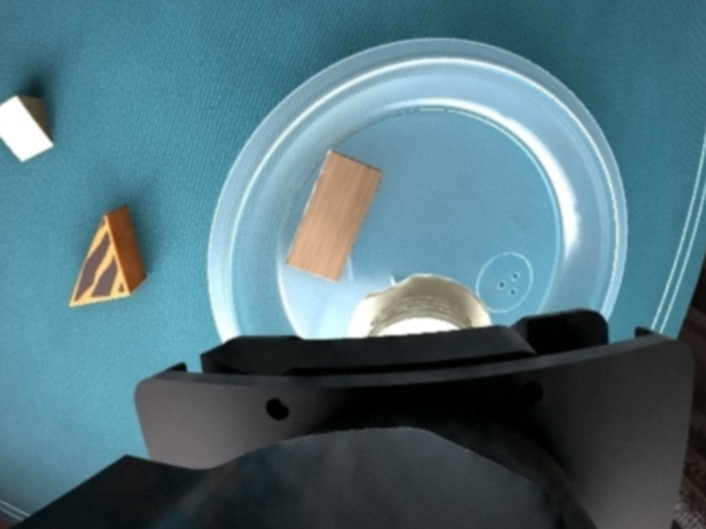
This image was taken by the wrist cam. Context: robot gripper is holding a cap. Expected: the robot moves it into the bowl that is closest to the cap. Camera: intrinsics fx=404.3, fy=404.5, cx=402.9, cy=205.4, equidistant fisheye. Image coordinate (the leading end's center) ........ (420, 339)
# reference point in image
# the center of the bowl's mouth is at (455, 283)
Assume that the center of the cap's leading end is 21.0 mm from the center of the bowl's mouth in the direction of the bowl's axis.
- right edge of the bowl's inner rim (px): (615, 261)
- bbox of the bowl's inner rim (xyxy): [231, 61, 616, 448]
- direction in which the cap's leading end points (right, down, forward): [0.02, -0.21, 0.98]
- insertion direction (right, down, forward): [-0.25, -0.17, 0.95]
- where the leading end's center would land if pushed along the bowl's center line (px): (408, 319)

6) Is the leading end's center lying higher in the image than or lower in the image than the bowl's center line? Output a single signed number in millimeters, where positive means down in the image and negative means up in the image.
16

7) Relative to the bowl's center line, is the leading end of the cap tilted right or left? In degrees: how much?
16 degrees right

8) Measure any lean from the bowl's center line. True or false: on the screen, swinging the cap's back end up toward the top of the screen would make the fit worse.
False
